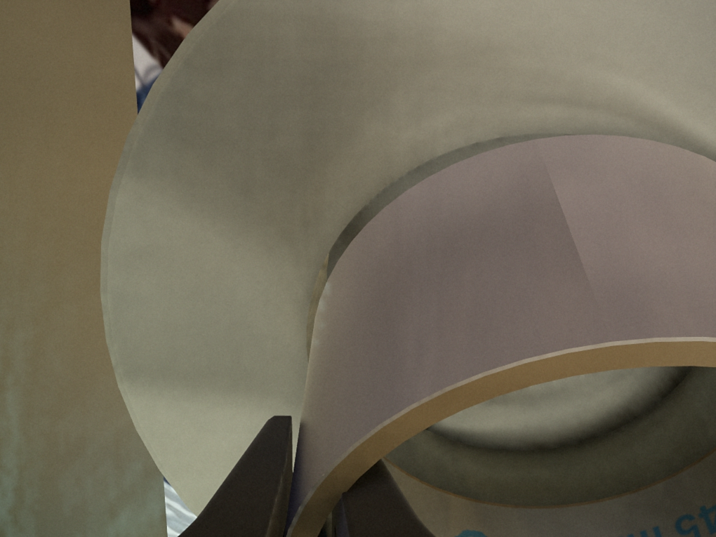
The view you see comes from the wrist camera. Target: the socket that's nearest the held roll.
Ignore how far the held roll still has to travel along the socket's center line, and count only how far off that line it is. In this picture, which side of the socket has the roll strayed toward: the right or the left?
It has strayed toward the right.
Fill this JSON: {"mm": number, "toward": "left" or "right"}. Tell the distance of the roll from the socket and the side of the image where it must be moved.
{"mm": 3.8, "toward": "left"}
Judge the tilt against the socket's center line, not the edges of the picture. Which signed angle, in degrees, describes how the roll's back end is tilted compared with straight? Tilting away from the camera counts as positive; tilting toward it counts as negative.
+10°
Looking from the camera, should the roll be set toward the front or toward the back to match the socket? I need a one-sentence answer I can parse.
It should be set toward the back.
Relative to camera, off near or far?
Near
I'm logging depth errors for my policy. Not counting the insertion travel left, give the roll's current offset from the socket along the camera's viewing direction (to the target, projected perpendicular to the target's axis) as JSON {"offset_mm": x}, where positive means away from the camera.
{"offset_mm": -4.8}
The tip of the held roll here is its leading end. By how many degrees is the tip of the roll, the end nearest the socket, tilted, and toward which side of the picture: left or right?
2° to the left
